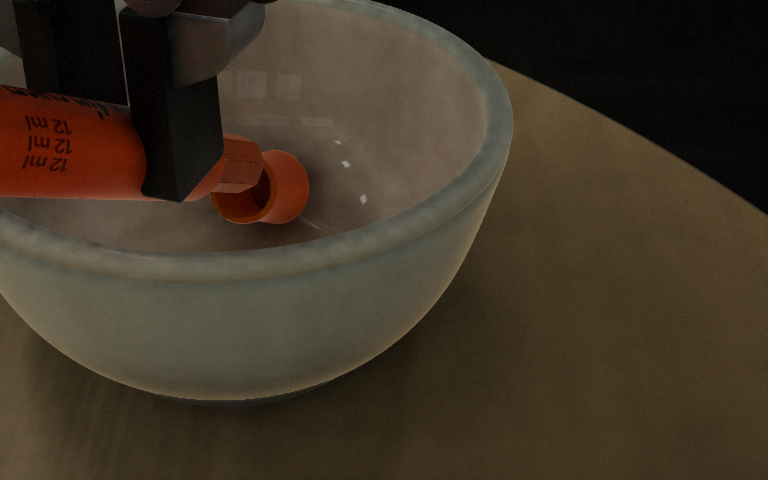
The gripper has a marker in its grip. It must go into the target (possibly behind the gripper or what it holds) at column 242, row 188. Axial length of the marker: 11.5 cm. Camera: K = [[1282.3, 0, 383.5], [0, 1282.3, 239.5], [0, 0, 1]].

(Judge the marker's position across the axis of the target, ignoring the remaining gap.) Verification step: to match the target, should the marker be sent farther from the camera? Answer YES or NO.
YES
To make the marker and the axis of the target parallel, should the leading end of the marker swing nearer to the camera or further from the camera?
further
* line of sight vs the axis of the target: 19.8°
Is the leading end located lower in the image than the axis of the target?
no
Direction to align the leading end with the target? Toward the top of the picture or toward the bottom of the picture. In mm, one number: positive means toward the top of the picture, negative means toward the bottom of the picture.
-5.8
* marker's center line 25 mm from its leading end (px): (190,159)
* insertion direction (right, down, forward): [0.23, -0.05, 0.97]
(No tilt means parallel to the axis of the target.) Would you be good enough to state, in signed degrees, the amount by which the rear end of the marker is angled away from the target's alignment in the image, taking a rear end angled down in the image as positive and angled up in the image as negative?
-2.0°
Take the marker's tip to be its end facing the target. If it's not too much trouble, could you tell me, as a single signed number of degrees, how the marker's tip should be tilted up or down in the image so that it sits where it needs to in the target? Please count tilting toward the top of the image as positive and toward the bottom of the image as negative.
+2.0°
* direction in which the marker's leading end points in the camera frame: [0.29, -0.02, 0.96]
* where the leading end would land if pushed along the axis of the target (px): (265,164)
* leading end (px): (237,164)
